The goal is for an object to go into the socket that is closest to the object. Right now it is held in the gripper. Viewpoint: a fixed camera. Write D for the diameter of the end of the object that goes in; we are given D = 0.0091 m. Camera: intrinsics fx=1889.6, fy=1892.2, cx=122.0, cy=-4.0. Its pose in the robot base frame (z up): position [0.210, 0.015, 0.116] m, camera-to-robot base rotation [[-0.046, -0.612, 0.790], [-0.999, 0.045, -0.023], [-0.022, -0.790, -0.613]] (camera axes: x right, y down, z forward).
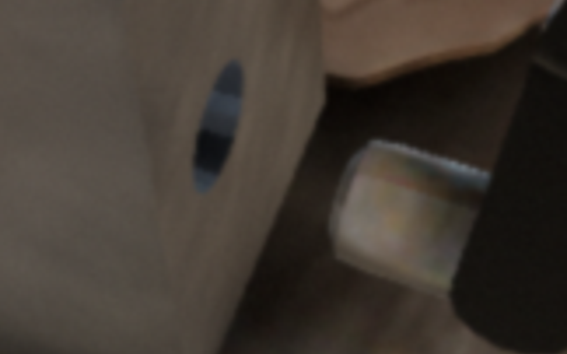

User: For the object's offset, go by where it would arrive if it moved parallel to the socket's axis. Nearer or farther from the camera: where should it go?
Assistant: nearer
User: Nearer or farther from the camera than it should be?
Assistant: farther
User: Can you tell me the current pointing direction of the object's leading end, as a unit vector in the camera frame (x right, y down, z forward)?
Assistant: [-0.91, -0.29, 0.28]
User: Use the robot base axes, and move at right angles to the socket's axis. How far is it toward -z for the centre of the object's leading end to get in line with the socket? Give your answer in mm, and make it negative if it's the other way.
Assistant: -4
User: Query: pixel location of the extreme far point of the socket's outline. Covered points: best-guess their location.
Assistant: [236, 132]
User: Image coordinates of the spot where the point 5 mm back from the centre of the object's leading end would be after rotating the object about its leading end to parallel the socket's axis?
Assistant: [409, 212]
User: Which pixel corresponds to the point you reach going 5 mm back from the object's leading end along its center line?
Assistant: [409, 216]
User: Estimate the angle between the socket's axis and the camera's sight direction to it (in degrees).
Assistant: 74.6 degrees
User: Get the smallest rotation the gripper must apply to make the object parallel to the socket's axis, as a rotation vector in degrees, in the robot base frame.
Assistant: [-4, 2, 0]
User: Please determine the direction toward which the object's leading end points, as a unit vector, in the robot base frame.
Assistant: [0.44, 0.89, 0.08]
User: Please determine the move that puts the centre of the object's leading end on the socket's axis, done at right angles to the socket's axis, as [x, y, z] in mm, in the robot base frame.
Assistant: [-0.4, 0.2, 3.6]
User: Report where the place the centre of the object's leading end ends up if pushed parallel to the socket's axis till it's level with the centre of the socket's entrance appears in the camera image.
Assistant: [220, 160]
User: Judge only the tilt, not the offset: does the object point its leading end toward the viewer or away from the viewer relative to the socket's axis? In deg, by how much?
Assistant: toward, 3.2 degrees
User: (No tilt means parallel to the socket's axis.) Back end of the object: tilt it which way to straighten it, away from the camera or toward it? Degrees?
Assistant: Toward the camera, 3.2°
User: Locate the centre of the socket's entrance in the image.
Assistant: [218, 126]
